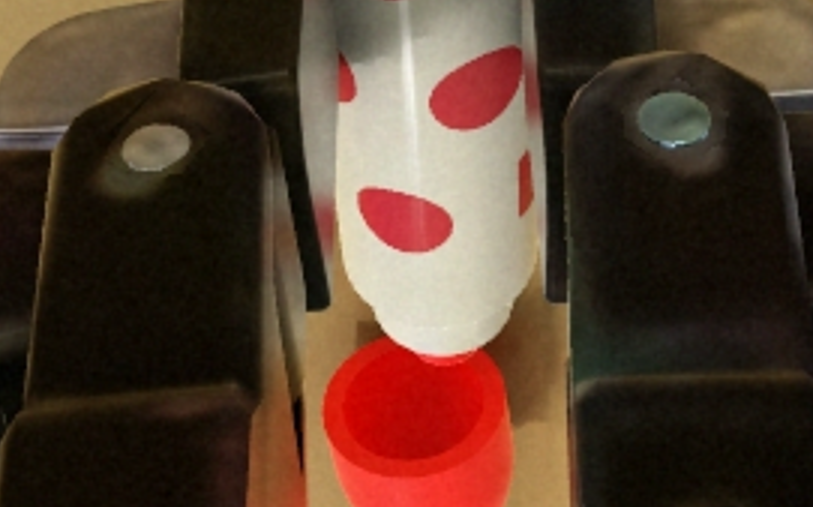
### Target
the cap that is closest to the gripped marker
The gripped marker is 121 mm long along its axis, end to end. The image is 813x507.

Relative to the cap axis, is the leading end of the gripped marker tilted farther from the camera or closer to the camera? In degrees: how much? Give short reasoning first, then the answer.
Leading end at (445, 341)
30 mm back along its center line: (434, 143)
If it were straight, that would be at (401, 113)
The difference has a component of 33.3 px closer to the camera
At about 8.74 px/mm, that's 33.3 / 8.74 = 3.8 mm
Its back end leans asin(3.8 / 30) = 7° that way, so its leading end points farther from the camera
=> Farther, 7°
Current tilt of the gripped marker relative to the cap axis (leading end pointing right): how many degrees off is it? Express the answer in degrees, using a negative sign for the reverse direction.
-4
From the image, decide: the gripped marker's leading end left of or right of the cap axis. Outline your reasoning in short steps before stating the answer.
Leading end at (445, 341), cap at (413, 402)
Gap along the axis ≈ 6.6 mm
Pushed straight in, it lands at (453, 385)
Its miss has a component of 43.1 px right
Scale that way ≈ 10.65 px/mm
Offset = 43.1 / 10.65 = 4.0 mm
=> Right
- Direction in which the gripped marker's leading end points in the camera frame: [0.07, 0.56, 0.82]
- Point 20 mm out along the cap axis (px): (383, 264)
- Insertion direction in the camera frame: [0.15, 0.65, 0.74]
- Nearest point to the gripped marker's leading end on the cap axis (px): (403, 358)
